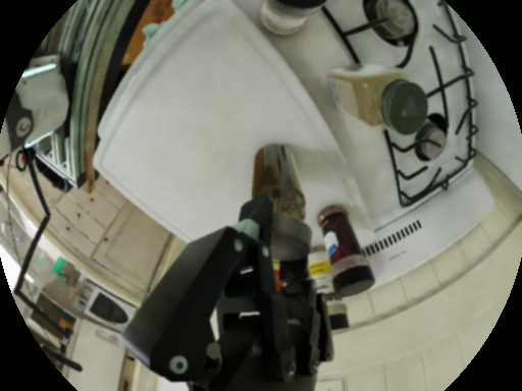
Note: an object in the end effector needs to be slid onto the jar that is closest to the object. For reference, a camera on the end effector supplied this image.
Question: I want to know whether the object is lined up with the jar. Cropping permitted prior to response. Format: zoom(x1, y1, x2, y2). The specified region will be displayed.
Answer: zoom(220, 170, 330, 280)
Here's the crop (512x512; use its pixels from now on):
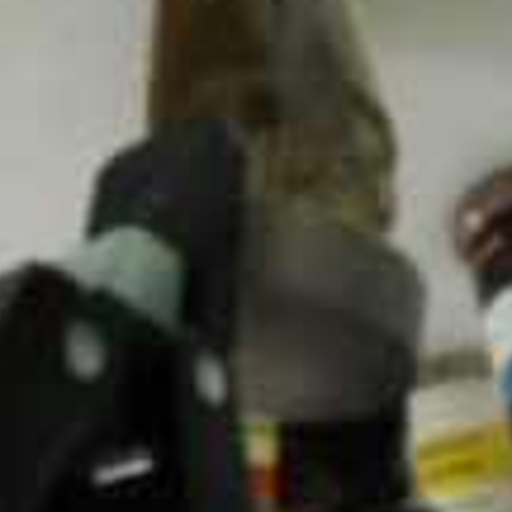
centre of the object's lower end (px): x=279, y=285
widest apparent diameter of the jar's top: 246 px
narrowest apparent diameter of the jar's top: 169 px
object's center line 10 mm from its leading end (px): x=267, y=343
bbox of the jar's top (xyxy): [153, 128, 398, 298]
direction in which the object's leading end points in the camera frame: [0.23, -0.74, 0.63]
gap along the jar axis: 11 mm
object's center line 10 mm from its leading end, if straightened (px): x=284, y=338
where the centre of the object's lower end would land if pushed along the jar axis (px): x=275, y=231

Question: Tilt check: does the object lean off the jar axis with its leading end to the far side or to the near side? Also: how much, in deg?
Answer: near side, 8°

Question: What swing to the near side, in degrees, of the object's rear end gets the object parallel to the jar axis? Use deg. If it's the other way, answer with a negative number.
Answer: 8

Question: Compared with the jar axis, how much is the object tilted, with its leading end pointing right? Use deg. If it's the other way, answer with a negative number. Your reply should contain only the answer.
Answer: 14

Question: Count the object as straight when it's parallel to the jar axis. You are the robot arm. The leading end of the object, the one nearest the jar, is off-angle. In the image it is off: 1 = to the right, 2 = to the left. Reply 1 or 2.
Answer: 1

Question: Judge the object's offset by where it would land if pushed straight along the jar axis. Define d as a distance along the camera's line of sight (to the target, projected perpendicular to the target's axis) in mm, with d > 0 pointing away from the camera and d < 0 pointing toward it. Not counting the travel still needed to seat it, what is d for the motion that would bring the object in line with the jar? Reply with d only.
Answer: -2

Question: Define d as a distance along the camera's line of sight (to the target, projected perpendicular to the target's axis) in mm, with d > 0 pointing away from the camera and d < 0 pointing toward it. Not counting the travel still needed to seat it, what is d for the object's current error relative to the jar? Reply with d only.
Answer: 2
